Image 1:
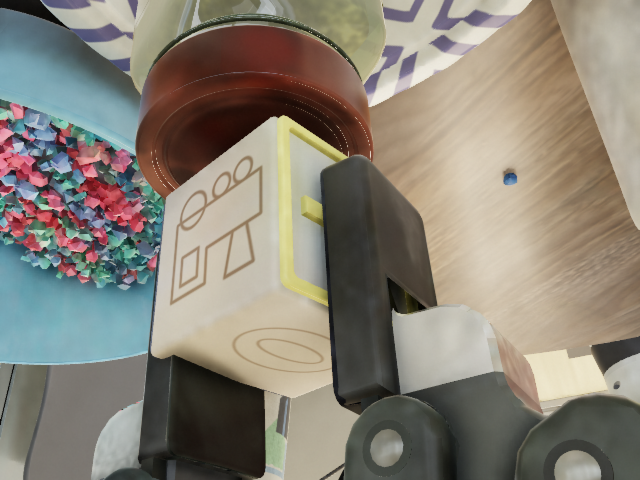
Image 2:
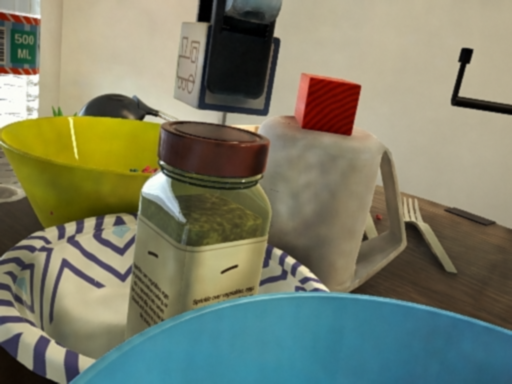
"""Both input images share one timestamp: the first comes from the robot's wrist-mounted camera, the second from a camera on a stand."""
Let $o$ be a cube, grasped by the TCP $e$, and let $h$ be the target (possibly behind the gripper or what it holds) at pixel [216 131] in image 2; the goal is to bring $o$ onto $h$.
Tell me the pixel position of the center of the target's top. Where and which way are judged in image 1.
[256, 163]

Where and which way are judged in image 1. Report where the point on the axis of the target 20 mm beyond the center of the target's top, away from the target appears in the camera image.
[254, 254]

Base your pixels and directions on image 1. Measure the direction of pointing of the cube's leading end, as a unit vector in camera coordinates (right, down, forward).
[-0.05, -0.84, 0.55]

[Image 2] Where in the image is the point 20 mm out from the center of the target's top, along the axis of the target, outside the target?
[222, 80]

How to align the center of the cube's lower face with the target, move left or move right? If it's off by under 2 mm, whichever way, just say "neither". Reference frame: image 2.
neither

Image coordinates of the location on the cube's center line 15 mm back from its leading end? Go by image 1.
[285, 267]

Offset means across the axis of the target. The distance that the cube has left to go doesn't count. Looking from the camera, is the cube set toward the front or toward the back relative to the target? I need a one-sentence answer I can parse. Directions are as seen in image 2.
It is set toward the back.

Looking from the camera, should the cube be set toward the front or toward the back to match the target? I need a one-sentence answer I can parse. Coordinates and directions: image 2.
It should be set toward the front.

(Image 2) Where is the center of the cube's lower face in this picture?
[218, 107]

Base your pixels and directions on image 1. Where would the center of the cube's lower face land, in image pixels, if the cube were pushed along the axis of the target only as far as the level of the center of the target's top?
[283, 155]

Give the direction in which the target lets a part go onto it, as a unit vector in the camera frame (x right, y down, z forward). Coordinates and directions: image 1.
[-0.04, -0.83, 0.55]

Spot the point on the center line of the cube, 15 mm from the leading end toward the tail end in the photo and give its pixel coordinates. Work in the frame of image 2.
[224, 68]

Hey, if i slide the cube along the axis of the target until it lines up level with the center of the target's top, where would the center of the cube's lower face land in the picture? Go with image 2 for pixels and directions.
[215, 129]

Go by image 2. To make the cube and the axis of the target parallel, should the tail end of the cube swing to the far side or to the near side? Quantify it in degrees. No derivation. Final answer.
0.6 deg to the near side

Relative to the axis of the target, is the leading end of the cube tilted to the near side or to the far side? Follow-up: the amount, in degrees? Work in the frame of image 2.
0.6 deg to the near side

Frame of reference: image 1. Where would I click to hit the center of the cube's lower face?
[284, 193]
